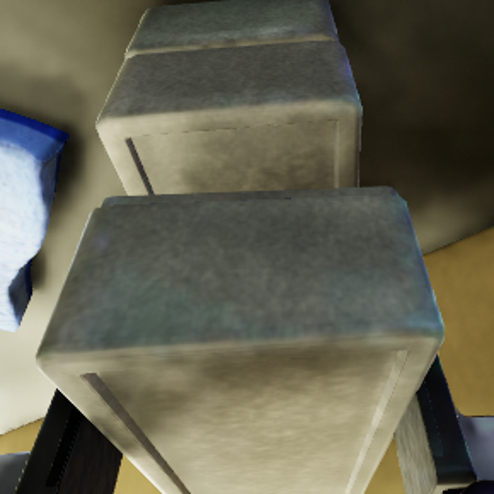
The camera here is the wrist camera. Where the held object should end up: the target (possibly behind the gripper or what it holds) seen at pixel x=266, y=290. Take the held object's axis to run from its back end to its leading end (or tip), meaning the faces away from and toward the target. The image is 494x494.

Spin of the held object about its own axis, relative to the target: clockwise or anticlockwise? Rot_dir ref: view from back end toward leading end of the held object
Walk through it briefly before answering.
Across its leading end, its midline runs from (172, 356) to (361, 344)
Matched to the target, that would run from (173, 359) to (361, 341)
So it's rolled about 4° clockwise
=> clockwise
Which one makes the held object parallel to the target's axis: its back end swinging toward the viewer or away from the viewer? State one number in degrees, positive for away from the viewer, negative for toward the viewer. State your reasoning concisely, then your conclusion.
Leading end at (268, 350)
20 mm back along its center line: (268, 431)
If it were straight, that would be at (269, 431)
The difference has a component of 0.5 px away from the viewer
At about 1.41 px/mm, that's 0.5 / 1.41 = 0.4 mm
Its back end leans asin(0.4 / 20) = 1° that way, so its leading end points toward the viewer
=> -1
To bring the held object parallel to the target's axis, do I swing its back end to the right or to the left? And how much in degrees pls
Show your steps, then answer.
Leading end at (268, 350)
20 mm back along its center line: (268, 431)
If it were straight, that would be at (269, 431)
The difference has a component of 0.7 px to the left
At about 4.22 px/mm, that's 0.7 / 4.22 = 0.2 mm
Its back end leans asin(0.2 / 20) = 1° that way, so its leading end points to the right
=> right, 1°
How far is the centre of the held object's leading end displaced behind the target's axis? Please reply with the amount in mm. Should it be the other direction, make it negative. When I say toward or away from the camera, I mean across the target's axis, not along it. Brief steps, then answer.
Leading end at (268, 350), target at (266, 290)
Gap along the axis ≈ 16.2 mm
Pushed straight on, it lands at (267, 298)
Its miss has a component of 7.1 px away from the viewer
Scale that way ≈ 1.86 px/mm
Offset = 7.1 / 1.86 = 3.8 mm
=> 3.8
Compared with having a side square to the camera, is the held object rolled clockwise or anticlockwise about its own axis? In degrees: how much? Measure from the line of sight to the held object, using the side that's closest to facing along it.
anticlockwise, 2°
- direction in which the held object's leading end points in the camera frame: [-0.09, -0.70, 0.71]
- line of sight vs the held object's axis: 65°
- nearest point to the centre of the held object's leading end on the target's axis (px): (267, 343)
